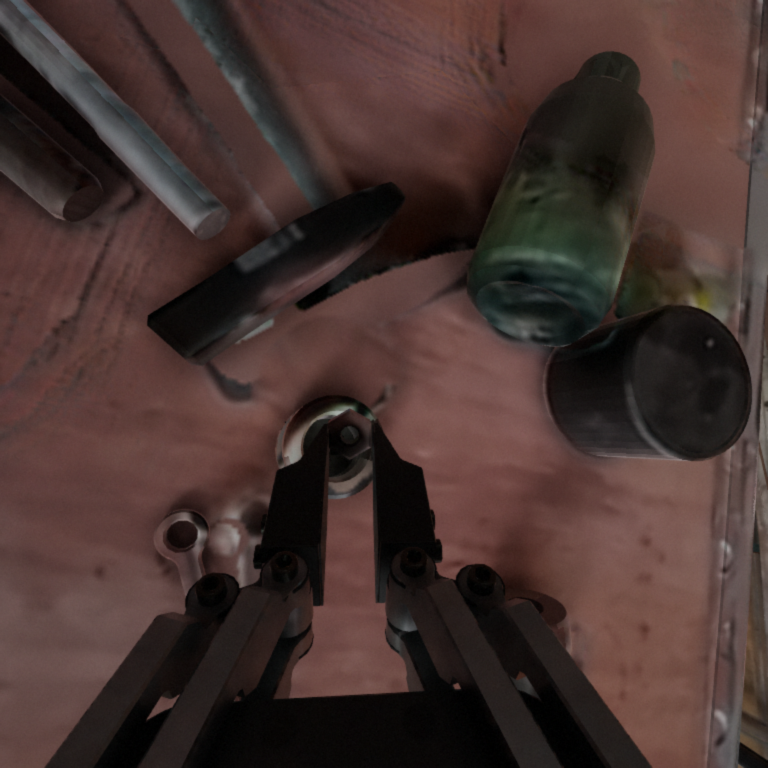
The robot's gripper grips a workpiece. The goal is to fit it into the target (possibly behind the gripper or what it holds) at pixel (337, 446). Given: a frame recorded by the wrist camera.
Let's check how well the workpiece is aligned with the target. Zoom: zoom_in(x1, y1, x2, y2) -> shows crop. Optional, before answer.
zoom_in(240, 350, 420, 530)
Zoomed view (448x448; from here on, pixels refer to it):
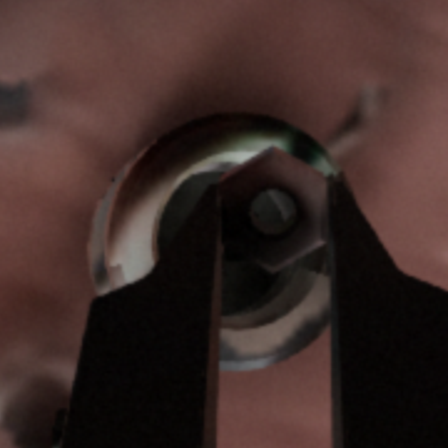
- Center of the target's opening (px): [241, 239]
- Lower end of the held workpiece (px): [273, 202]
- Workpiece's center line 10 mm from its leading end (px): [273, 213]
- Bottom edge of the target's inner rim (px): [240, 328]
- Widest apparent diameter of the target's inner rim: 175 px
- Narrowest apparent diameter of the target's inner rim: 169 px
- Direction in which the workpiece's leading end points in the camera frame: [-0.07, -0.03, 1.00]
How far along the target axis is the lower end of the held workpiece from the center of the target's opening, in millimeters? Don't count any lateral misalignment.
Unclear when looking along the axis: probably 0 to 16 mm. A side view would help.
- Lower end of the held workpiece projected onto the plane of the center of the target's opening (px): [257, 203]
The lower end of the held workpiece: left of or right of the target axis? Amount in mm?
Right, 2.3 mm
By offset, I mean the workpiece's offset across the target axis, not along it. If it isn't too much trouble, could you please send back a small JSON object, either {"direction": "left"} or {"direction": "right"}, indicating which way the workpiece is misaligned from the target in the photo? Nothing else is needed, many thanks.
{"direction": "right"}
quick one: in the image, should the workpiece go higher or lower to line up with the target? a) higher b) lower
b
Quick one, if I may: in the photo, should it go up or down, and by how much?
Down, 5.3 mm
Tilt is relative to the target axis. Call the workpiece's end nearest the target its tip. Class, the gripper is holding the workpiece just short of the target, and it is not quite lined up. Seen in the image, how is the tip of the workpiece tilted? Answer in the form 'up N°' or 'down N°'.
up 9°
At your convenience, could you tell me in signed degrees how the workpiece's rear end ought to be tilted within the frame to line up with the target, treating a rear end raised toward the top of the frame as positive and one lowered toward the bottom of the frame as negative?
+9°
